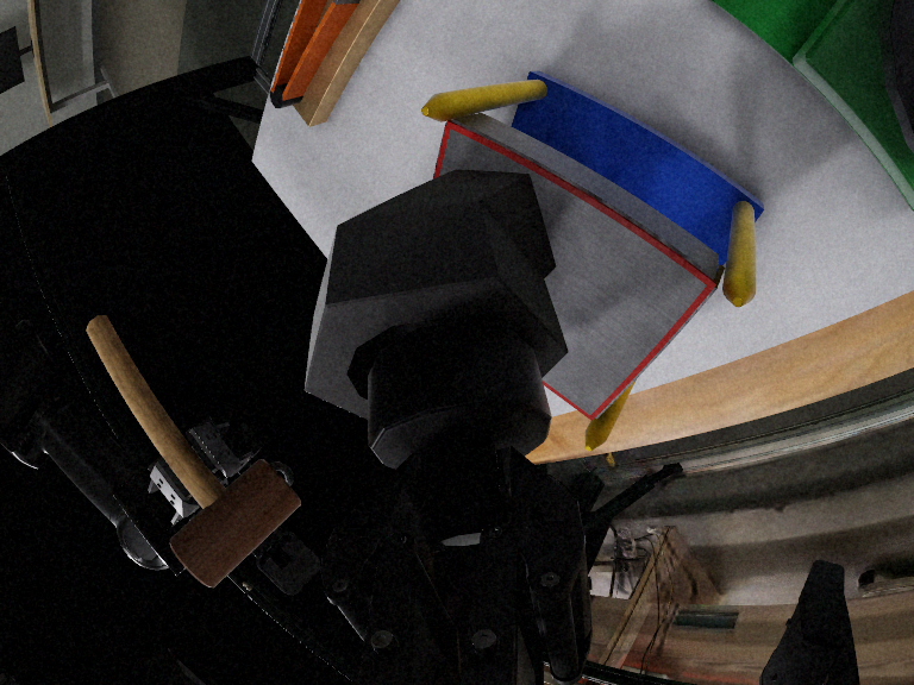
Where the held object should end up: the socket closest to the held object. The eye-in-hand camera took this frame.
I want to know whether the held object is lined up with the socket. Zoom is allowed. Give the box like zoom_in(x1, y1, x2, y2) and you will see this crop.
zoom_in(270, 160, 700, 590)
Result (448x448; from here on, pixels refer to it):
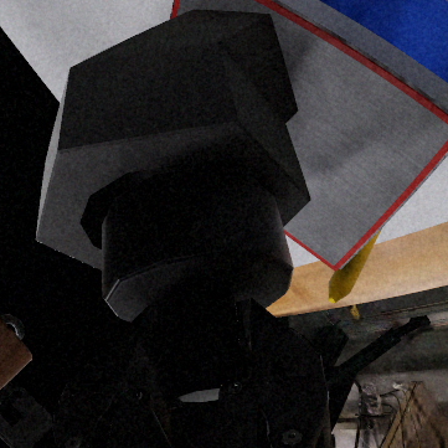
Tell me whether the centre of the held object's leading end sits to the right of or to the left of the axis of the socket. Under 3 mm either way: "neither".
Right
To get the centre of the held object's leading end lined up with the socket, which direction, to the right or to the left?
Left
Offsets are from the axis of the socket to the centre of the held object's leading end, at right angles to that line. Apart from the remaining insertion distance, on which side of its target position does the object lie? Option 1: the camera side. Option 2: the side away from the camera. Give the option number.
1
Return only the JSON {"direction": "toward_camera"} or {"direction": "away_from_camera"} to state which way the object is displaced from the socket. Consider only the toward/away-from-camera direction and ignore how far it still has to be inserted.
{"direction": "toward_camera"}
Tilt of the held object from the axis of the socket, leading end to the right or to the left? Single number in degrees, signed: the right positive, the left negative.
-1
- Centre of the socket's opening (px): (170, 223)
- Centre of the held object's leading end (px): (189, 219)
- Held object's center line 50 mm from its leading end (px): (209, 362)
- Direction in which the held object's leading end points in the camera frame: [-0.12, -0.79, 0.60]
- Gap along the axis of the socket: 0.2 cm
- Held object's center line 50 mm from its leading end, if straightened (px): (207, 362)
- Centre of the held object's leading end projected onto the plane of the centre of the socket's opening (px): (189, 214)
